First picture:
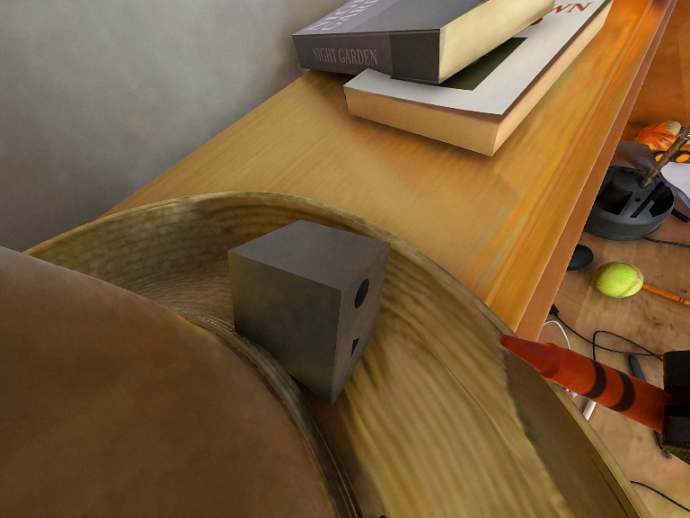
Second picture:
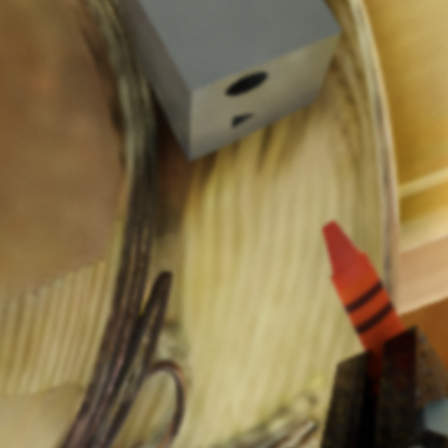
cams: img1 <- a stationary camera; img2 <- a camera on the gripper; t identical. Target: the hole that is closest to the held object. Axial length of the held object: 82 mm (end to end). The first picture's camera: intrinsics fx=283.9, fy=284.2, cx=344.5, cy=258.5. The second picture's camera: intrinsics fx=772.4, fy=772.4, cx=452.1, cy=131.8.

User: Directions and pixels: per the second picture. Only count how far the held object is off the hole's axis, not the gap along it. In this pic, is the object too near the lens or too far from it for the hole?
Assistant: Too near

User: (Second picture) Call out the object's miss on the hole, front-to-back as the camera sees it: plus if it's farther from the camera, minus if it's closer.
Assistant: -0.7 mm

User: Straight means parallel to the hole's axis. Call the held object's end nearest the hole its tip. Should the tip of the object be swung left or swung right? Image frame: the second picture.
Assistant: It should be swung left.

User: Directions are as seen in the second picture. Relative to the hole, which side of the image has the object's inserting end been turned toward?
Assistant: Right

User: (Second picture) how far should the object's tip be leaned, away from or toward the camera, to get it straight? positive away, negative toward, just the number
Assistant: +5°

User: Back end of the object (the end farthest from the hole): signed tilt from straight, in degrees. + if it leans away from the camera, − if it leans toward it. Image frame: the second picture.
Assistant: 5°

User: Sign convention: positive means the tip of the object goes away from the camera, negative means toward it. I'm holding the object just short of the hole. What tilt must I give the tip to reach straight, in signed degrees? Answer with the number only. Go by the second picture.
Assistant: 5
